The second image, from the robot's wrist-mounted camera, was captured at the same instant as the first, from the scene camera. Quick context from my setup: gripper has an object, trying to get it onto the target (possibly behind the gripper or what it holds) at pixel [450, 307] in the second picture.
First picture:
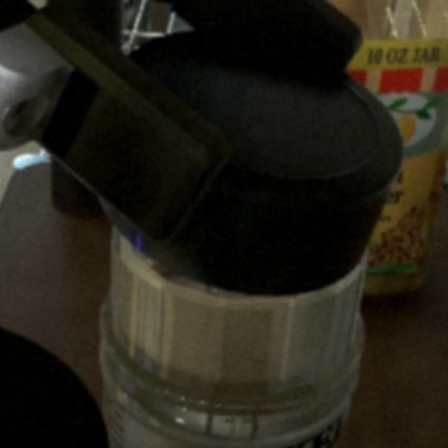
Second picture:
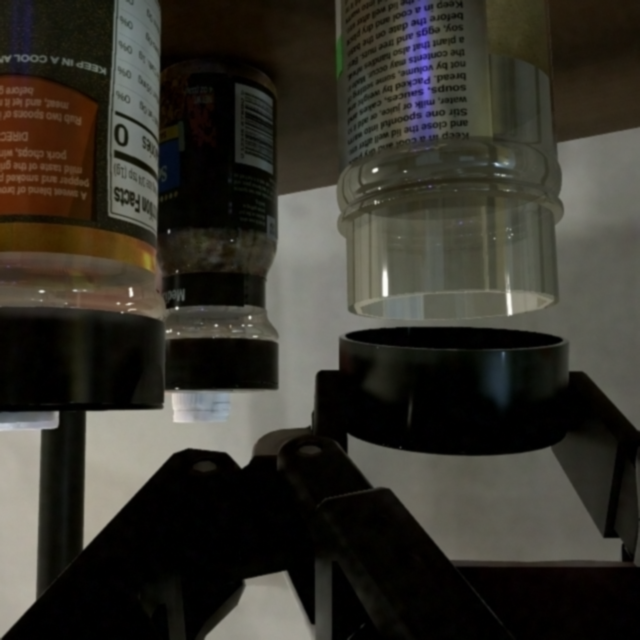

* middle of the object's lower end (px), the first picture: (234, 199)
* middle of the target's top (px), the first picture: (241, 233)
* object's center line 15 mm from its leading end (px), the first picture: (254, 137)
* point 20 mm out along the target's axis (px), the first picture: (249, 142)
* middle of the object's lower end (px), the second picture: (450, 336)
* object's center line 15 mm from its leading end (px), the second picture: (449, 397)
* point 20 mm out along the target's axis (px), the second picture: (453, 389)
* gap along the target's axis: 7 mm
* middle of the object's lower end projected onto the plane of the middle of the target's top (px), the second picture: (449, 306)
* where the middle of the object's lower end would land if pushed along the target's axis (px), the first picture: (232, 231)
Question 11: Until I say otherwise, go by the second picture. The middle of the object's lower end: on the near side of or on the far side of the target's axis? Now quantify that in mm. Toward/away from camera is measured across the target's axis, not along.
2 mm to the near side
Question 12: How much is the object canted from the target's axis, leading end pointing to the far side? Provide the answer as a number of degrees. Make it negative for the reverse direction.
-12
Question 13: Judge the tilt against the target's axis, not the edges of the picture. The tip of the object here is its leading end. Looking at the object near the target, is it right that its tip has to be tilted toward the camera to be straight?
No
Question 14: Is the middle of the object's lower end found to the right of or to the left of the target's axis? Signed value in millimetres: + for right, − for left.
0
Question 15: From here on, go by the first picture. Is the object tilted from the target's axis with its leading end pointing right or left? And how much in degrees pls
10° left
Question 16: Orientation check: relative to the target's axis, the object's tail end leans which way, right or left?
right
